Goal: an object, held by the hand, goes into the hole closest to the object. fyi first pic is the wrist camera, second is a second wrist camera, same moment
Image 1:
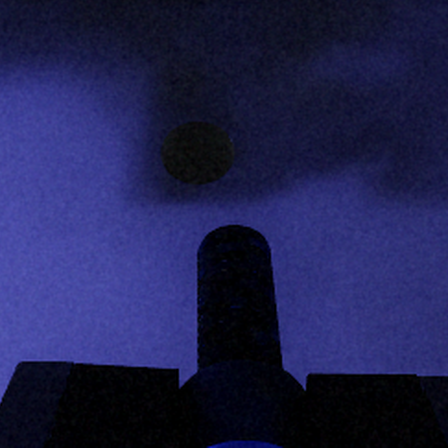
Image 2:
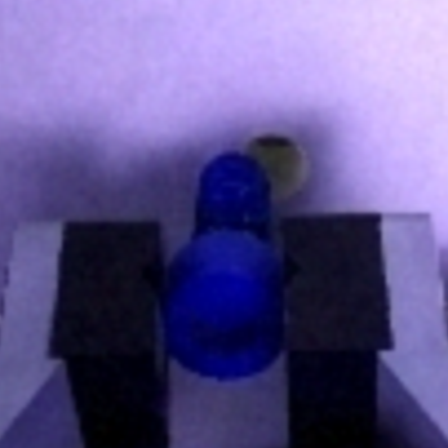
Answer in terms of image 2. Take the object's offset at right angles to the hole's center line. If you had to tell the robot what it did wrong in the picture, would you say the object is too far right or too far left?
I'd say it's too far left.
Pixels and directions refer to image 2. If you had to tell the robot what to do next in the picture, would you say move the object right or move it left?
I'd say move it right.
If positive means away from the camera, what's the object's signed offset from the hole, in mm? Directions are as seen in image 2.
-4.0 mm
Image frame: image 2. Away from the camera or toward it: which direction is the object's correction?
Away from the camera.
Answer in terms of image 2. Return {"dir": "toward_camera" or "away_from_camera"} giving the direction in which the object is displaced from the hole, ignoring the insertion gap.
{"dir": "toward_camera"}
